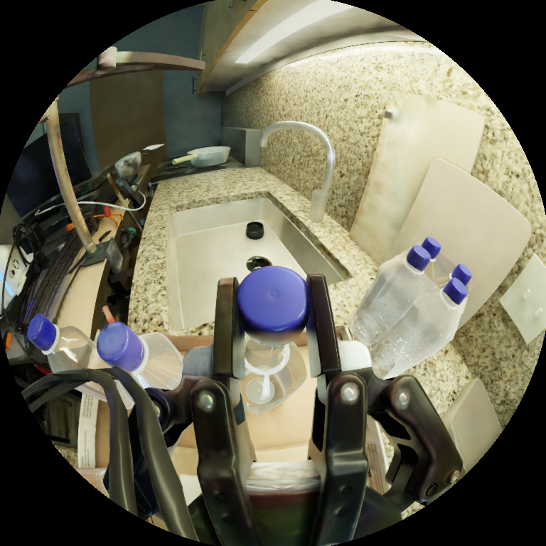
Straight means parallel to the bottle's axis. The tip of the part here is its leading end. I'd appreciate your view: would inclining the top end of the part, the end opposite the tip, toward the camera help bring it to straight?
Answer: No
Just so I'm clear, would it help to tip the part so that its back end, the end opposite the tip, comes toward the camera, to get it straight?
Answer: No
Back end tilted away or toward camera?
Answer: toward
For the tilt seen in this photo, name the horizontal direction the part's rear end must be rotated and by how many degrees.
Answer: Right, 3.9°
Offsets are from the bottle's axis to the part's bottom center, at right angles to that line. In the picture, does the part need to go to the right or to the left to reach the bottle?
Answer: It needs to go to the left.
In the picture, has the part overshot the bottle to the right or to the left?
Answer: It has overshot to the right.
